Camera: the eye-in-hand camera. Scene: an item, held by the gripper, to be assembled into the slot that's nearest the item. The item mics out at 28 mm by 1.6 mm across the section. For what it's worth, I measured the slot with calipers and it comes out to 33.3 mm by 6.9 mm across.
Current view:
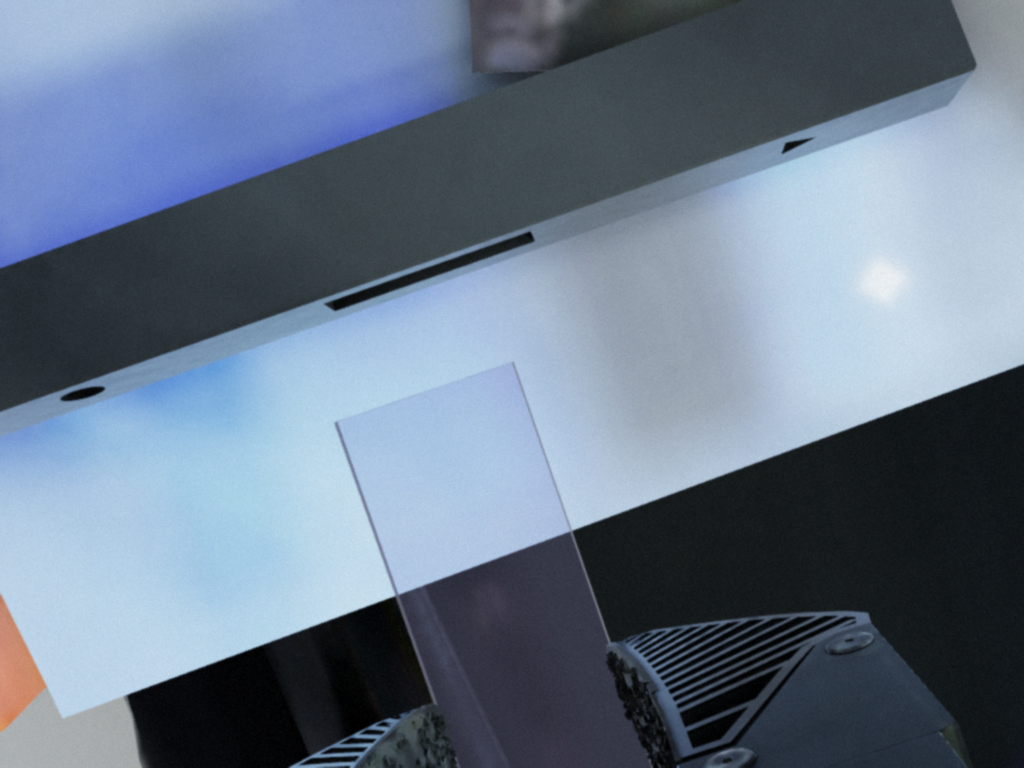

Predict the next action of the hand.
Tilt the item's rear end 11° toward the camera, pivoting on its leading end. Turn it 6° clockwise, as seen from its rear end. Move the item 6.5 mm right and 7.2 mm away from the camera. Then push it straight in.
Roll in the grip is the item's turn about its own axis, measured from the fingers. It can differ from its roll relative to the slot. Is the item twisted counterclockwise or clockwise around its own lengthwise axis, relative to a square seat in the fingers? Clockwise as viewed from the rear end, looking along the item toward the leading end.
Counterclockwise
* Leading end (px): [423, 392]
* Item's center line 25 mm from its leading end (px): [479, 553]
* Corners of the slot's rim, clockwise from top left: [323, 303], [530, 231], [534, 241], [335, 311]
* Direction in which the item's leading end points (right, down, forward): [-0.33, -0.94, -0.06]
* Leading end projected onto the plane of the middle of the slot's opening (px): [385, 274]
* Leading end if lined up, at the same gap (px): [467, 385]
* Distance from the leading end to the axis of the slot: 9.7 mm
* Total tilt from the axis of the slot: 11°
